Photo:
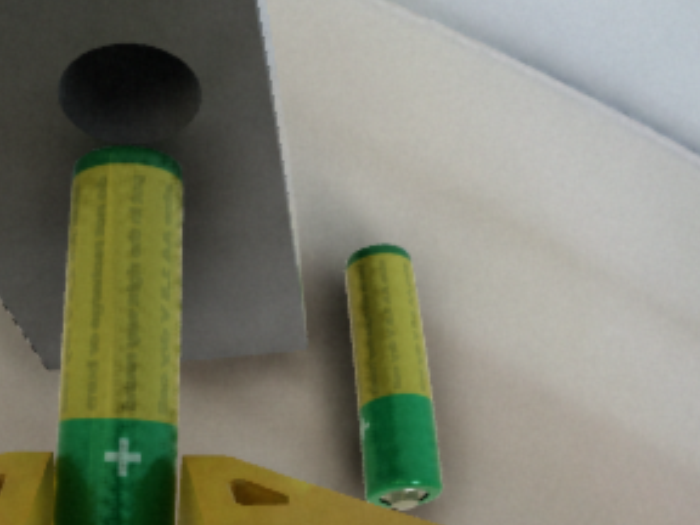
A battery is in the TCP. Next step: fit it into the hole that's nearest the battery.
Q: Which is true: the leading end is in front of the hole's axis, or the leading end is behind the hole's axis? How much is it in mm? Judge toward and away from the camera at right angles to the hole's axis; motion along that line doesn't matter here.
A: Behind, 9.4 mm
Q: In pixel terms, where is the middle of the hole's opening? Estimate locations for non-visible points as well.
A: (129, 96)
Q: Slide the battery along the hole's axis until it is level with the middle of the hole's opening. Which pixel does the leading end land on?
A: (129, 149)
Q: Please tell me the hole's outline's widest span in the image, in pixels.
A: 144 px
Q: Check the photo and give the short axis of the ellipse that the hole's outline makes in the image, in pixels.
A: 100 px
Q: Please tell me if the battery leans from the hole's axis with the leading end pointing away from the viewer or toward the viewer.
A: Toward
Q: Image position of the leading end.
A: (128, 163)
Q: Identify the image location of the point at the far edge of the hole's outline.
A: (127, 144)
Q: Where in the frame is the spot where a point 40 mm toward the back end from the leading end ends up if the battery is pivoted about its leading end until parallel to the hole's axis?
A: (114, 473)
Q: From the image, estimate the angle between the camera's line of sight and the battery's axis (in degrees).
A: 66 degrees
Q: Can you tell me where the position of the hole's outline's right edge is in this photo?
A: (201, 100)
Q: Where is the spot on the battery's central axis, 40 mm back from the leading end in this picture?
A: (115, 493)
